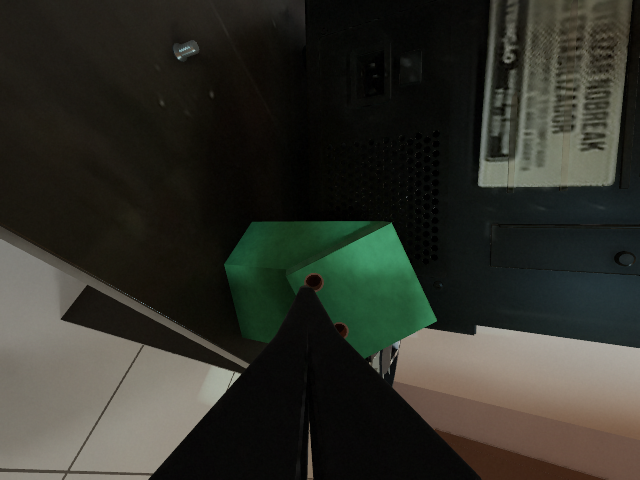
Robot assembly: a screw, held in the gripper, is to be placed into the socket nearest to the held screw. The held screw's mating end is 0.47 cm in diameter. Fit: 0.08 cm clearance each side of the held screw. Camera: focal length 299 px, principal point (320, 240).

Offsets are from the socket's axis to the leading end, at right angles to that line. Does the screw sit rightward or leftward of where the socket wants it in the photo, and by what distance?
Leftward, 3.8 mm

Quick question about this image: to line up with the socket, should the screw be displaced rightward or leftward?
It should be displaced rightward.

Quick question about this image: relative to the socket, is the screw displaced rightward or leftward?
It's displaced leftward.

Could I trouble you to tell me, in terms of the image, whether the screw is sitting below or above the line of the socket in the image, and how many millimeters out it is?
Below, 2.1 mm

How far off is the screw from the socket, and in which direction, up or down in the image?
2.1 mm down
